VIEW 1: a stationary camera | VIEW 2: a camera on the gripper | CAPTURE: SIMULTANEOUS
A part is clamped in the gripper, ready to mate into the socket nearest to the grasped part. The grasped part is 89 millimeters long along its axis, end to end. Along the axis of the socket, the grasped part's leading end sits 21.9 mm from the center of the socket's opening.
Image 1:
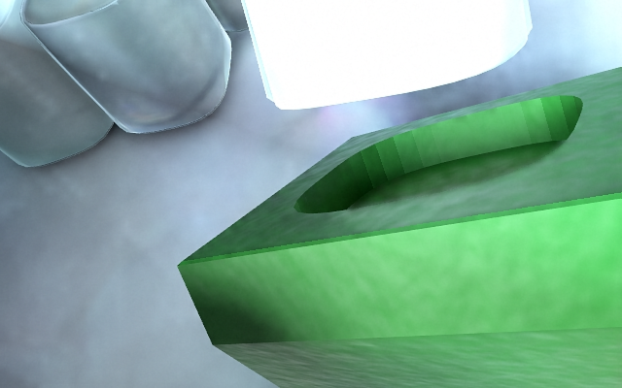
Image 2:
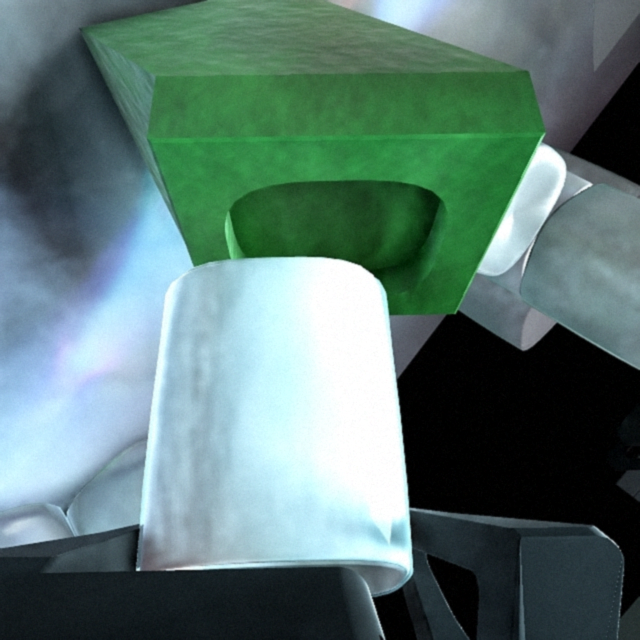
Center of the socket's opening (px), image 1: (436, 150)
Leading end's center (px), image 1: (402, 72)
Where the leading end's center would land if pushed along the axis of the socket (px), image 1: (423, 137)
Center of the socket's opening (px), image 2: (335, 250)
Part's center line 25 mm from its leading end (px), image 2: (279, 381)
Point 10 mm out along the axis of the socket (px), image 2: (336, 274)

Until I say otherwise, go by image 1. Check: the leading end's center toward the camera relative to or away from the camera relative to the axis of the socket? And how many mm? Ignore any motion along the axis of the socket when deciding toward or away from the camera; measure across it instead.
23.4 mm away

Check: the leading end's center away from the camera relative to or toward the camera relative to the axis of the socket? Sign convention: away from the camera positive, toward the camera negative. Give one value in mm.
+23.4

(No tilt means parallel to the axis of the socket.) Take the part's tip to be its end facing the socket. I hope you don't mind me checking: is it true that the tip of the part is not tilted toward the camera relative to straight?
Yes

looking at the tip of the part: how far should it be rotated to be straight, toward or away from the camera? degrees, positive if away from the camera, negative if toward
-3°
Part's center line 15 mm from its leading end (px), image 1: (392, 24)
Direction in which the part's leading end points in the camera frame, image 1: [0.25, 0.92, 0.30]
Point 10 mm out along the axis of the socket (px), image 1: (425, 117)
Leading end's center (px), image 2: (279, 319)

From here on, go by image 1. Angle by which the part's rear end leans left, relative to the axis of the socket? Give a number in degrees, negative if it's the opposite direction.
-6

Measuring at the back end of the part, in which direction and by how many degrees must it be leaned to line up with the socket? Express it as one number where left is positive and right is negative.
+6°
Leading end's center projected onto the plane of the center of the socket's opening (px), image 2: (279, 268)
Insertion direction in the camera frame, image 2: [-0.03, -0.90, 0.44]

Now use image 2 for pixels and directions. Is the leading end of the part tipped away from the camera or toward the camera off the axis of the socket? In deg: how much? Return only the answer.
7 degrees away

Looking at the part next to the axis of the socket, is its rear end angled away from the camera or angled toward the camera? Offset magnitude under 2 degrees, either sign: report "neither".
Toward
